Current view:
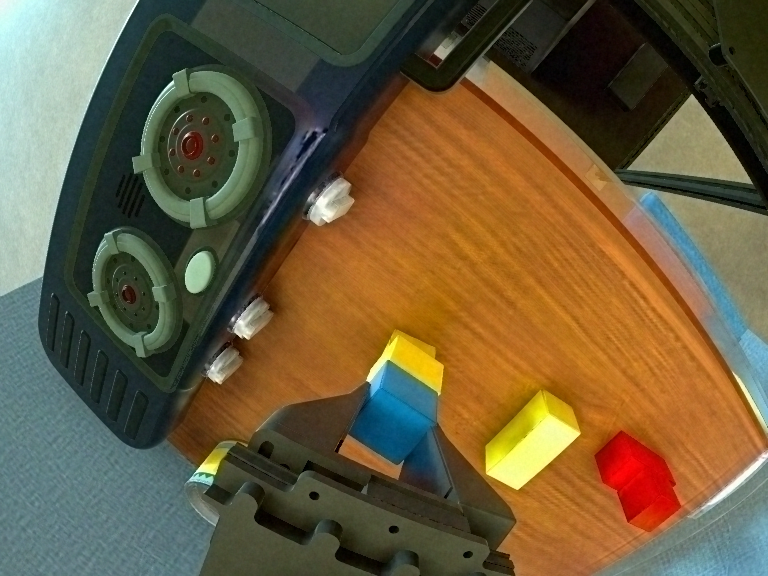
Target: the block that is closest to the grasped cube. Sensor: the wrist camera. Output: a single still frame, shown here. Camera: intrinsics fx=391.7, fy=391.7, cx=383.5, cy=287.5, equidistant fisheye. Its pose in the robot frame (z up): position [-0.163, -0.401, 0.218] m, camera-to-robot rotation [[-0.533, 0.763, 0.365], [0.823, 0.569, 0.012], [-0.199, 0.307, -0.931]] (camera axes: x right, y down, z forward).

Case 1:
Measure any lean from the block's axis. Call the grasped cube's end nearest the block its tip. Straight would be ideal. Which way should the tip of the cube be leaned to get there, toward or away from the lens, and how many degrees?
Toward the lens, 6°
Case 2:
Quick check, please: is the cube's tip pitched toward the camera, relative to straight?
No
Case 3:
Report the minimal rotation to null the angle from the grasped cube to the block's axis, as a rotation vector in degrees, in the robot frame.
[0, 6, 0]
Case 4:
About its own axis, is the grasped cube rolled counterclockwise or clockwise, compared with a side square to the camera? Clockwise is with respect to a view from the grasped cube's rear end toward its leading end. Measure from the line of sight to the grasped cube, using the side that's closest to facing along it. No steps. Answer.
Clockwise
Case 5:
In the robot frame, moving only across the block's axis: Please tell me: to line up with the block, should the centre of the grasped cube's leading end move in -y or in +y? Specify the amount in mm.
+y, 1 mm
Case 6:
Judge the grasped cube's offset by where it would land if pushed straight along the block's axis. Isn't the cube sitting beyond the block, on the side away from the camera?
No
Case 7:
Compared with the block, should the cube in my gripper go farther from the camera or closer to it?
It should go farther from the camera.
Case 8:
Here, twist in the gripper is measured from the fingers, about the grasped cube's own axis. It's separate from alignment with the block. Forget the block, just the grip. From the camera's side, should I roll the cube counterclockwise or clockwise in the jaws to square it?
counterclockwise
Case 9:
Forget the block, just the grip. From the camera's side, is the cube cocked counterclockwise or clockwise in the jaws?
clockwise
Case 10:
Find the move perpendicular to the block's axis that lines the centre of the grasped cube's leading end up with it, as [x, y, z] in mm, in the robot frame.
[1.3, 1.5, 0.0]
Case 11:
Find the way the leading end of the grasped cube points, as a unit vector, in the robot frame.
[0.11, 0.00, -0.99]
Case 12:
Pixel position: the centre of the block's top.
x=398, y=396
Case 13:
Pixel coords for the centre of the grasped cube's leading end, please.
x=396, y=396
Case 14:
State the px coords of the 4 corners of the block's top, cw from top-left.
x=388, y=358, x=441, y=393, x=407, y=429, x=357, y=397
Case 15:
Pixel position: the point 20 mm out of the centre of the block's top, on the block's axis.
x=390, y=420
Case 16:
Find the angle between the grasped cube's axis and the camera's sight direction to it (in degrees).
29°
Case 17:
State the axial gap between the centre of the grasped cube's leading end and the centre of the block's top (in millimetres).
3 mm
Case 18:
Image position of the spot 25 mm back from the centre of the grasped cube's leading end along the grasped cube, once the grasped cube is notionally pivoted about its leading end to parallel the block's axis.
x=386, y=427
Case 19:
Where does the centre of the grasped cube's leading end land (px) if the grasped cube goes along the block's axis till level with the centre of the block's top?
x=397, y=392
